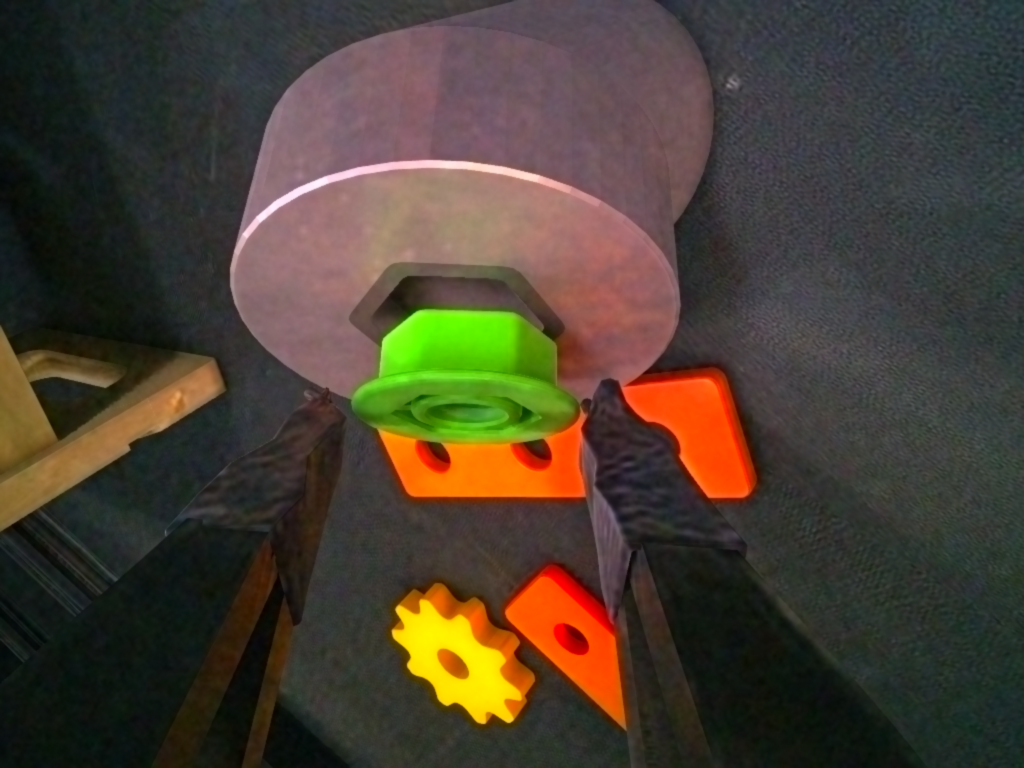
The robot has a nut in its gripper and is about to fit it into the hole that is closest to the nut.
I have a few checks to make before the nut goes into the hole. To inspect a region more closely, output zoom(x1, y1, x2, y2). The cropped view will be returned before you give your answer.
zoom(280, 140, 700, 560)
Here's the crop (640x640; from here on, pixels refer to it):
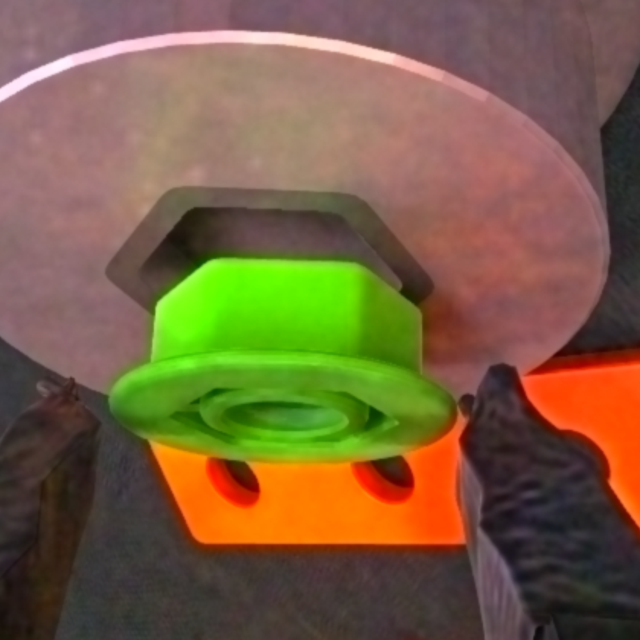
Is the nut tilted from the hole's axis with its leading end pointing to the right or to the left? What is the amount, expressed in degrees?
left, 1.6 degrees
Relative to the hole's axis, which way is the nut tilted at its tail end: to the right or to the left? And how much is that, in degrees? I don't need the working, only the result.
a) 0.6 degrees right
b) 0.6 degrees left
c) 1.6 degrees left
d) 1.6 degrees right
d
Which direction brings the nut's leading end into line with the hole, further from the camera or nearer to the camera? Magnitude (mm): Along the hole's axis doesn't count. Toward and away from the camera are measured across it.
further, 2.2 mm
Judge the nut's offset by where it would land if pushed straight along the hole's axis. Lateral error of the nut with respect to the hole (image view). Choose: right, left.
Right
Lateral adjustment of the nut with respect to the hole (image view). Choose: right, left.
Left
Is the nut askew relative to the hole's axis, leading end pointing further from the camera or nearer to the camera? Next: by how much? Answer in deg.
nearer, 10.5 degrees
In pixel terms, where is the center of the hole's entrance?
(269, 280)
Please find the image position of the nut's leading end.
(289, 306)
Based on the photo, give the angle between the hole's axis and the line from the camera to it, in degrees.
56.5 degrees
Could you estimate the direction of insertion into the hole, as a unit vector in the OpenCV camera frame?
[0.03, -0.87, 0.49]
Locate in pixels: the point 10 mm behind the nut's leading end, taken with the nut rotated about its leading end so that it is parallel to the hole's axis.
(283, 391)
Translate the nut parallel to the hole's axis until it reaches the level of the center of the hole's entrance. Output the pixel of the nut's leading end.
(291, 270)
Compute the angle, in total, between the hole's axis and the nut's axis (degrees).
10.6 degrees
